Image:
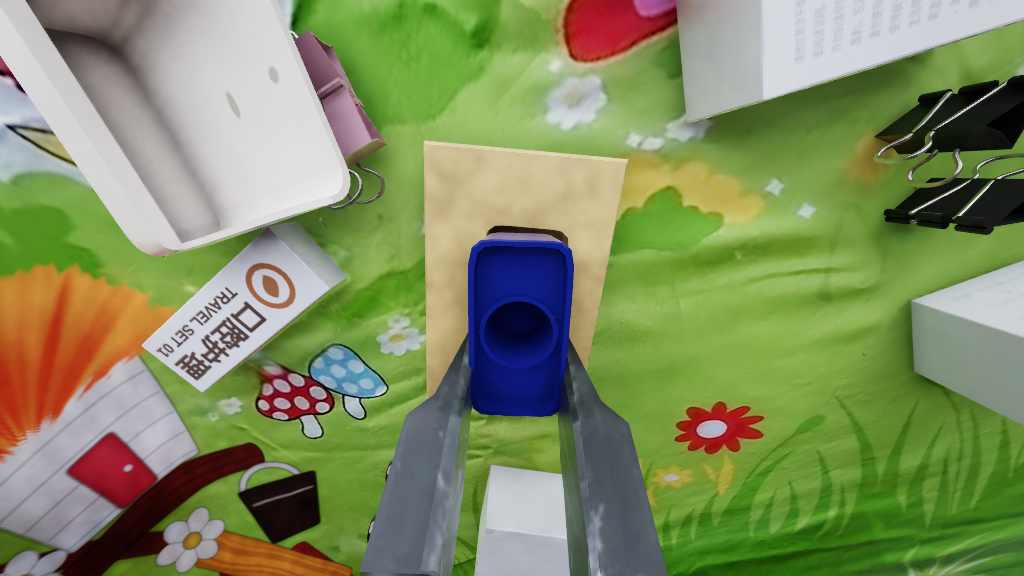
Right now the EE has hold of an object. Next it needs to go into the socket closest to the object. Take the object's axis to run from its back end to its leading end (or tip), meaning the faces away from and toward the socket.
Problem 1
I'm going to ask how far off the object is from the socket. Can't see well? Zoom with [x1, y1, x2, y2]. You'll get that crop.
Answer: [400, 150, 670, 420]
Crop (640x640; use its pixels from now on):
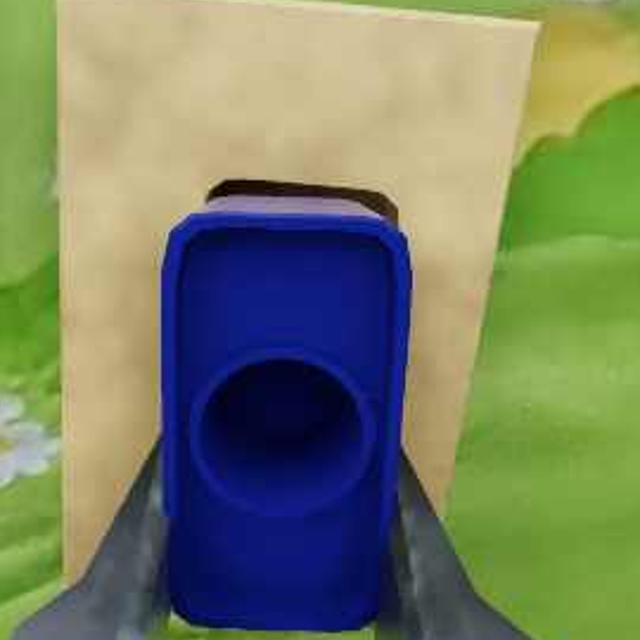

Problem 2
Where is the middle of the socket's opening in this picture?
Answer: [286, 361]

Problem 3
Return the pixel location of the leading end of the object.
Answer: [279, 364]

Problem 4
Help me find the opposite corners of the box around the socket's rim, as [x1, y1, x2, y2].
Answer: [182, 174, 408, 518]

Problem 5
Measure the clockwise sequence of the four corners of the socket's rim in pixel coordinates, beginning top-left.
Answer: [200, 174], [408, 192], [359, 518], [182, 504]

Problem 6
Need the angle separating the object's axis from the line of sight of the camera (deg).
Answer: 19°

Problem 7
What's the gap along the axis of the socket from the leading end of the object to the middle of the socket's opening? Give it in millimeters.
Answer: 1.8 mm

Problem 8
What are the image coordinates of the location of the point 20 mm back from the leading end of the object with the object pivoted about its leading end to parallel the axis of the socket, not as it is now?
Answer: [281, 434]

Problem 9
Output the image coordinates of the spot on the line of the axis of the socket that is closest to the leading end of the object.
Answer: [286, 366]

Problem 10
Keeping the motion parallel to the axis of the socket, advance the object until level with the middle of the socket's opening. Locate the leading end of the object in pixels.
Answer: [279, 359]

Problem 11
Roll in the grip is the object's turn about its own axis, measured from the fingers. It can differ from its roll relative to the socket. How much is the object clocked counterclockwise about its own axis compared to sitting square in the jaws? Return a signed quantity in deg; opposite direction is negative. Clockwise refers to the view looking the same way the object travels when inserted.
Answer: 1

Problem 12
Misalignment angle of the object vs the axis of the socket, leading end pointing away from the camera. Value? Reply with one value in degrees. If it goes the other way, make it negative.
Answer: 4

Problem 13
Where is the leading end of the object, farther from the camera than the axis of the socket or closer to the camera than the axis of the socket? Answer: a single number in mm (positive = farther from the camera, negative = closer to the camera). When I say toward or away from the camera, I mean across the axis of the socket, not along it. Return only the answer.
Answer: -0.3

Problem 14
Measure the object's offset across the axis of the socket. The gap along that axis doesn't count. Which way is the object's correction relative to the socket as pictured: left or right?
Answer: Right

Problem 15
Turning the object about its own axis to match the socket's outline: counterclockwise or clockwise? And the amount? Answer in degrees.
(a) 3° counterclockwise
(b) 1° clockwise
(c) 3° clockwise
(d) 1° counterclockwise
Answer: c
